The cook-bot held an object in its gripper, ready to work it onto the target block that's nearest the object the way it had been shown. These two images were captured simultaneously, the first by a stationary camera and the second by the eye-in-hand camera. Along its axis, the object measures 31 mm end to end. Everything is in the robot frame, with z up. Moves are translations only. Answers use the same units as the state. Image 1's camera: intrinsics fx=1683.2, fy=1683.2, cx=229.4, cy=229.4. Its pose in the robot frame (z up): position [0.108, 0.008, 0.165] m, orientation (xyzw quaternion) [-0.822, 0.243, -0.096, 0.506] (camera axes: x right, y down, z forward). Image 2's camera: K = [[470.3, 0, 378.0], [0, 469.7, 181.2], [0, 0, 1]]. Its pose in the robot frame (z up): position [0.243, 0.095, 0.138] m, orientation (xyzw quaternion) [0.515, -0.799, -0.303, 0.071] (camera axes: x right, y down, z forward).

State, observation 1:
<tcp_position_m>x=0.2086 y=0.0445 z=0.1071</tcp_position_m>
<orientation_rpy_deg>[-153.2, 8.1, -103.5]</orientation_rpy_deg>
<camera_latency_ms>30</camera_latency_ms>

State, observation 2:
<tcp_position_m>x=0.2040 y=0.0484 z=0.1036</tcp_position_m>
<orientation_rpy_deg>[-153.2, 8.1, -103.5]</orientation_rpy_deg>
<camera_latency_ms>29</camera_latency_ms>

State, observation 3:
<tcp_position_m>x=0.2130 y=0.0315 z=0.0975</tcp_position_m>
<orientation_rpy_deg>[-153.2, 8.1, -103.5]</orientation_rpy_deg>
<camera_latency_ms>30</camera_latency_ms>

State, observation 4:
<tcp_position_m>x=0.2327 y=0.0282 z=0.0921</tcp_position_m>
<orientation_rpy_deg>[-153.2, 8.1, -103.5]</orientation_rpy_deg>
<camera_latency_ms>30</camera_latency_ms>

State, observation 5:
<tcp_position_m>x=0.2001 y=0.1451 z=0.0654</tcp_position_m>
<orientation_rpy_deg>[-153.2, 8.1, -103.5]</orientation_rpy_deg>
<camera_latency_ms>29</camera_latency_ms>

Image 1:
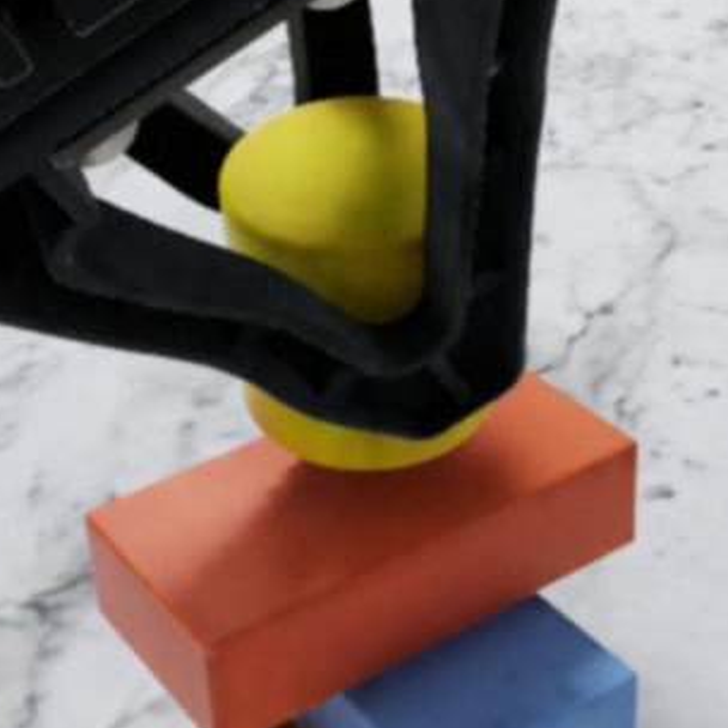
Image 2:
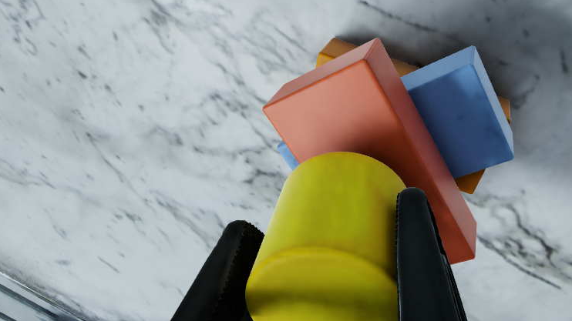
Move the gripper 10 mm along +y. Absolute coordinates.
x=0.2001 y=0.1551 z=0.0654
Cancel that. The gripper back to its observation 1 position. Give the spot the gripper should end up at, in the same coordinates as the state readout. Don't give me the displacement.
x=0.2086 y=0.0445 z=0.1071
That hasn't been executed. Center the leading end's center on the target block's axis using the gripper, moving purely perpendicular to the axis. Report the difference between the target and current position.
x=-0.0035 y=-0.0031 z=0.0000
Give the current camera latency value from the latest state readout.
29 ms
